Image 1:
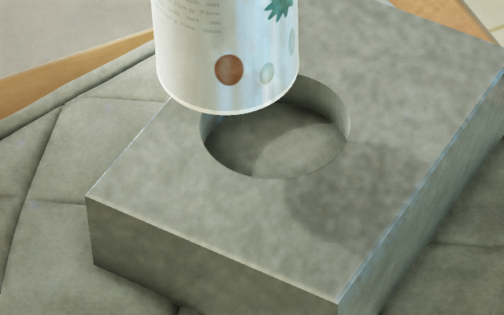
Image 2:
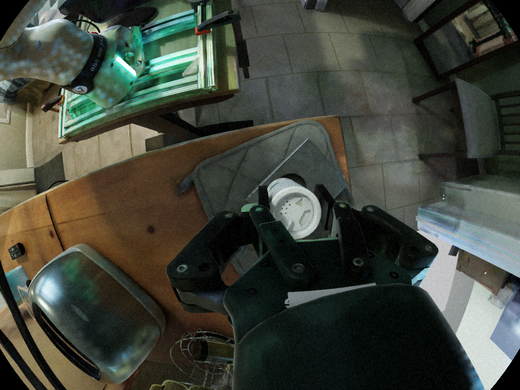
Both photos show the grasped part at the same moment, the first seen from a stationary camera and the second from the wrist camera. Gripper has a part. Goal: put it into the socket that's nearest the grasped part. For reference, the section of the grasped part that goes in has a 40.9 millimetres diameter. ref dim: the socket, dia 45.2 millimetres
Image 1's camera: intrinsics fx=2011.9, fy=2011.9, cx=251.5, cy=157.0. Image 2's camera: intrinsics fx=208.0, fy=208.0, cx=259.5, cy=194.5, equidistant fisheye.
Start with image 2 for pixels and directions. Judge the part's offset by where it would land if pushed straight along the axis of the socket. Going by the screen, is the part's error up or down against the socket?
The error is down on the screen.
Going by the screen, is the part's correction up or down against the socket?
The correction is up on the screen.
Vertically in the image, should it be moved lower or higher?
Higher
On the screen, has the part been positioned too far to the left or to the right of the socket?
It has been positioned too far to the left.
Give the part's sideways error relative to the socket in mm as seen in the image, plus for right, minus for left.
-14 mm
